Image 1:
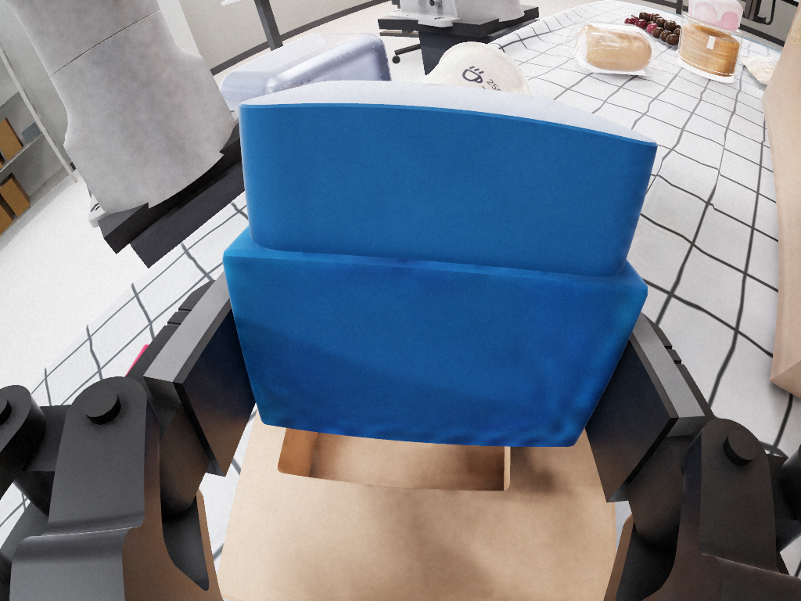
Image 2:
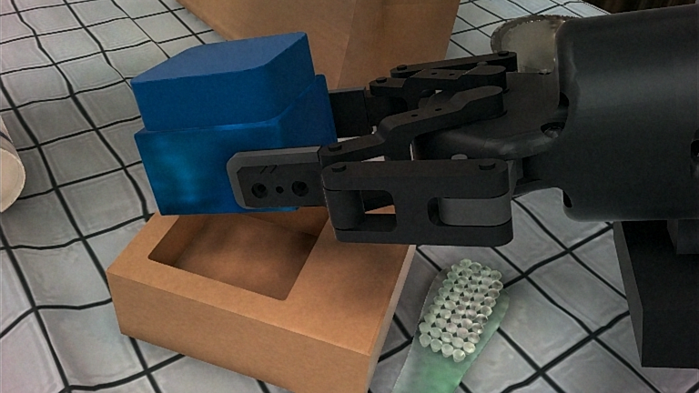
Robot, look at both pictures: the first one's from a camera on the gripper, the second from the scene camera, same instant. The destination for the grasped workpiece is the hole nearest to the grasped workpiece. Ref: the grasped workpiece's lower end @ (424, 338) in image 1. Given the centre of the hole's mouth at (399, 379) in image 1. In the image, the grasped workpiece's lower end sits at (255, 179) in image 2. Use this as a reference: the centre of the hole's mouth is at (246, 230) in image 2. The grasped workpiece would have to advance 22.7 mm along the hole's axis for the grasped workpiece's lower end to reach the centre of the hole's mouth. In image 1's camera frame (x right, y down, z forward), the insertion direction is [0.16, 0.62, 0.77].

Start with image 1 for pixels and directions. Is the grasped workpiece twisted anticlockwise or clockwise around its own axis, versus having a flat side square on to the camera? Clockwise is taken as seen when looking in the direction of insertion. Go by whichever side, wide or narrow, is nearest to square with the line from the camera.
Anticlockwise
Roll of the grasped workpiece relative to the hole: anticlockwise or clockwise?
Anticlockwise
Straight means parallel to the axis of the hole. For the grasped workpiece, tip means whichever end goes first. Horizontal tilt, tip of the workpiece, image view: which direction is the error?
Left
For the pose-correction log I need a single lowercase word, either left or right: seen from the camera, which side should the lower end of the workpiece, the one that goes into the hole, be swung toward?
right
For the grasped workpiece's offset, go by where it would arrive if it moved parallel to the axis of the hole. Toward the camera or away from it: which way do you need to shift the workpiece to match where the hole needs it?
Away
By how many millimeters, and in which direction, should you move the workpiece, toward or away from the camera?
3.6 mm away from the camera
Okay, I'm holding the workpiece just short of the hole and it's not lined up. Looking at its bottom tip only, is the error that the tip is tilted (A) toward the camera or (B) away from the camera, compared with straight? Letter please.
A
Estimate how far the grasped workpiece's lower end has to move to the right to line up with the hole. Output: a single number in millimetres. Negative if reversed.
-9.6
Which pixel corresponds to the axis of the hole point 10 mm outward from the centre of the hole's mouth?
(393, 362)
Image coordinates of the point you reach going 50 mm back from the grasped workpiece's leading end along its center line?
(444, 128)
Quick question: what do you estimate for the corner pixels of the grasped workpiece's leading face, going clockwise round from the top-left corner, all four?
(326, 266), (525, 282), (577, 447), (258, 424)
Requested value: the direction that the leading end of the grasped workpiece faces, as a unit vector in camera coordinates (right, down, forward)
[-0.05, 0.83, 0.56]
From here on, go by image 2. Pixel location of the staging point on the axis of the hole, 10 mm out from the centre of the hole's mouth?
(245, 214)
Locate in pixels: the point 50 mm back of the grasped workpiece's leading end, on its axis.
(226, 72)
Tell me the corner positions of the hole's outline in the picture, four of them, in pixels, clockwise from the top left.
(214, 172), (334, 206), (284, 301), (145, 258)
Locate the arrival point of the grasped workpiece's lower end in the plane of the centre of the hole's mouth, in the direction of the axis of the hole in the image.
(255, 216)
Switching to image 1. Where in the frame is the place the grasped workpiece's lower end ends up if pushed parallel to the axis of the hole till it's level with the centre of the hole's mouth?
(433, 380)
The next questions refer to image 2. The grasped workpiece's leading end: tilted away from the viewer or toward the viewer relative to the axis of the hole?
Toward
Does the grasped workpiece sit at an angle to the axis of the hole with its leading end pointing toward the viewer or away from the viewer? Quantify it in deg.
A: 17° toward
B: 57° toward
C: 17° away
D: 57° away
A
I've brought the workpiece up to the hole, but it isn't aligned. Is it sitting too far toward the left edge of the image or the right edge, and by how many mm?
The right edge, 4.6 mm
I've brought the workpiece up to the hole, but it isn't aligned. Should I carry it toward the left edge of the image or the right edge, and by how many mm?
The left edge, 4.6 mm
